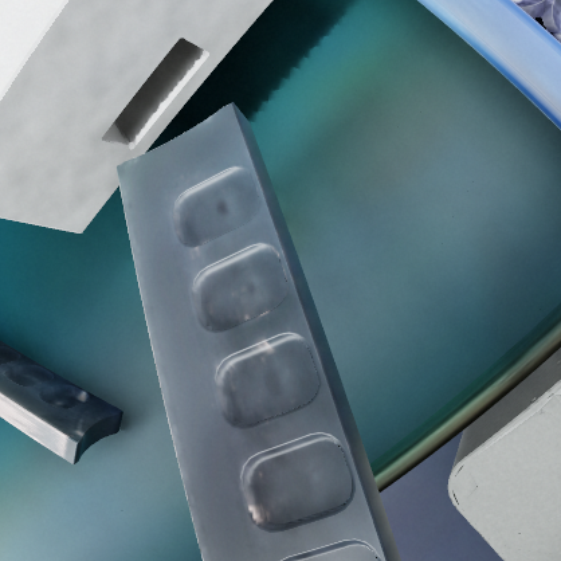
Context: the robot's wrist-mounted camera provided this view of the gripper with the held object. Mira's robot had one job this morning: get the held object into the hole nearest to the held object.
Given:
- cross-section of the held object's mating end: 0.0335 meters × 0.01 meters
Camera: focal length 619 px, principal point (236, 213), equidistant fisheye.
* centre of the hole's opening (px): (154, 96)
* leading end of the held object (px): (182, 143)
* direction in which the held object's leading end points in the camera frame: [-0.25, -0.81, 0.53]
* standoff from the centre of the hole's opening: 21.1 mm
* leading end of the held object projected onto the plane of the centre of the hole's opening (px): (147, 93)
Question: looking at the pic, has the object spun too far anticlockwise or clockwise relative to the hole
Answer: clockwise
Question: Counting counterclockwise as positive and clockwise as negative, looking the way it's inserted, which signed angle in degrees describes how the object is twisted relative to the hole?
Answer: -15°
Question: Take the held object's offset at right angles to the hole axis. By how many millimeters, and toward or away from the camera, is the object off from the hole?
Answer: 2.6 mm toward the camera.
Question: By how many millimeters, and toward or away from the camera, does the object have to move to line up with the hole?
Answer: 2.6 mm away from the camera.
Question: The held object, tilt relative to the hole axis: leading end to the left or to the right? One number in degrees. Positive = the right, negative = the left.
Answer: +15
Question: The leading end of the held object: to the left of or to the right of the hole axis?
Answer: left
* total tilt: 15 deg
